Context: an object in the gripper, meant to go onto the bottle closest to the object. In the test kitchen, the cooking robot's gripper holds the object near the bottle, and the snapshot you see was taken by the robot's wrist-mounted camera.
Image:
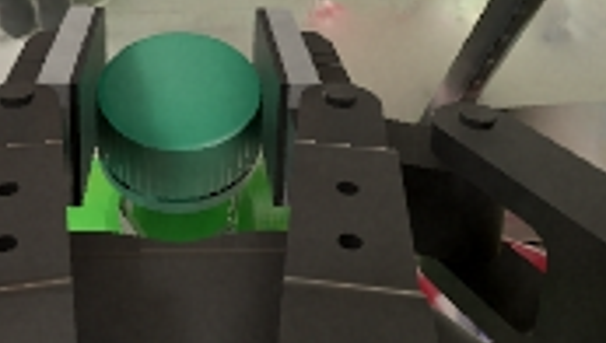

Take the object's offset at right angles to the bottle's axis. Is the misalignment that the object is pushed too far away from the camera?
Yes

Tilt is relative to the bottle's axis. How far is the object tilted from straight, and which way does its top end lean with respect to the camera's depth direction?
15.5 degrees, top end away from the camera

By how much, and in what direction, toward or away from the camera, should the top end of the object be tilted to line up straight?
15.5° toward the camera

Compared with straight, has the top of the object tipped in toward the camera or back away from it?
It has tipped 15.5 degrees back away from the camera.
